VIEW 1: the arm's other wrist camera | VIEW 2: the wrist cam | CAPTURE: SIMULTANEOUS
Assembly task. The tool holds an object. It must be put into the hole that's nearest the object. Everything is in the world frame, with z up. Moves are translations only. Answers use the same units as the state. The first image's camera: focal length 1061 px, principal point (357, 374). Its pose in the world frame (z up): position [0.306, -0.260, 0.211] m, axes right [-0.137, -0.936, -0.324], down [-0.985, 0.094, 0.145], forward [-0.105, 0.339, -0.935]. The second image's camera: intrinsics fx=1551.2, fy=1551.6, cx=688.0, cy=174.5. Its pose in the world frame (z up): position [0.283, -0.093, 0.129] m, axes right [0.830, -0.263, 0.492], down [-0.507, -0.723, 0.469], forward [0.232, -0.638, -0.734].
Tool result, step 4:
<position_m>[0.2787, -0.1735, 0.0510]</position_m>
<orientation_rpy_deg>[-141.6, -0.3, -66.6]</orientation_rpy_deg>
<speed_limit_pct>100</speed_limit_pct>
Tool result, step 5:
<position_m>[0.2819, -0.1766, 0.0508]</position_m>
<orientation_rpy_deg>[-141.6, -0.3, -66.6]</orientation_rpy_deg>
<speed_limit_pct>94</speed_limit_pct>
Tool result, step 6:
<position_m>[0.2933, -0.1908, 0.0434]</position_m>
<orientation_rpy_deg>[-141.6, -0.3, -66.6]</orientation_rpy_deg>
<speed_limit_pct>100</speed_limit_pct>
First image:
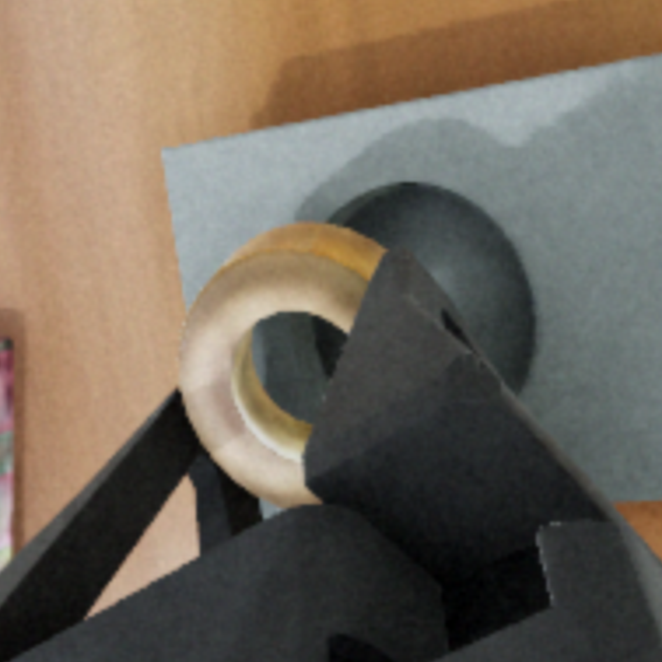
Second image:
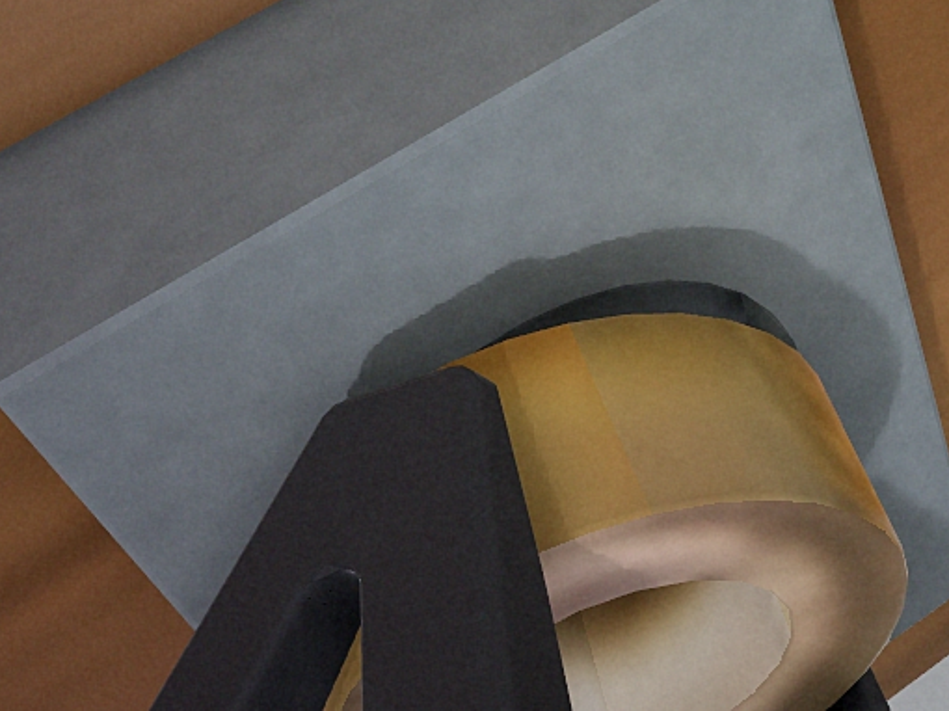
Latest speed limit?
100%
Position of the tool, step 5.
[0.2819, -0.1766, 0.0508]
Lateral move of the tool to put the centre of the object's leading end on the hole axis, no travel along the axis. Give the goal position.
[0.2961, -0.2042, 0.0434]
